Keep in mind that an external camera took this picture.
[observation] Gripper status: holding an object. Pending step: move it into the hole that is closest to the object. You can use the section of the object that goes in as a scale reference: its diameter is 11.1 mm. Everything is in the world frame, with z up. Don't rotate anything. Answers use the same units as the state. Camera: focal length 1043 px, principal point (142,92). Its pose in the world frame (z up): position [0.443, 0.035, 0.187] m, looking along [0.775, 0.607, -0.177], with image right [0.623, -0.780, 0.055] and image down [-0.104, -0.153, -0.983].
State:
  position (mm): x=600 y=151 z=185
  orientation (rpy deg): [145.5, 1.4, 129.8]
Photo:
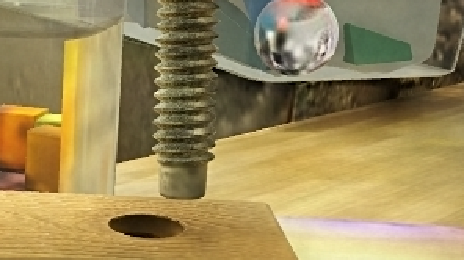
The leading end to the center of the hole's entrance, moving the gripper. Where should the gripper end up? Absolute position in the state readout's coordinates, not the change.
x=596 y=155 z=179
